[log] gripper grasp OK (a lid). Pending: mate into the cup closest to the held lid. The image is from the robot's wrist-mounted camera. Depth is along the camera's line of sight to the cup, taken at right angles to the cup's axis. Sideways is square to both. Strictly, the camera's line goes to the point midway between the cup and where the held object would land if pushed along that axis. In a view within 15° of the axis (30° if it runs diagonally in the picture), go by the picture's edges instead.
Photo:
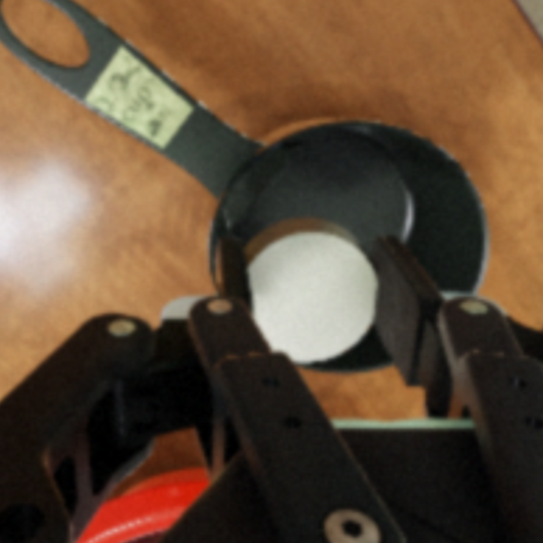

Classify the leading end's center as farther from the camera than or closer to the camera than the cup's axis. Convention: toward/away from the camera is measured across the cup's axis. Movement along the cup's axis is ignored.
closer
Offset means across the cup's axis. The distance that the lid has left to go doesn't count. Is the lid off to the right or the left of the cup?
It's off to the left.
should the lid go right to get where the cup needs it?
yes
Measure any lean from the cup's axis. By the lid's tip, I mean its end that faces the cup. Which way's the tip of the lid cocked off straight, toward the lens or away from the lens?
Away
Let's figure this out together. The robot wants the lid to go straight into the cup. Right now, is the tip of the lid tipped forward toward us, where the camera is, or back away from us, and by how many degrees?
Back away from us, 7 degrees.
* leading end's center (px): (302, 283)
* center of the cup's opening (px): (351, 258)
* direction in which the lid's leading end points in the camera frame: [-0.02, -0.29, 0.96]
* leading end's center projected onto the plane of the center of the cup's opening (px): (289, 254)
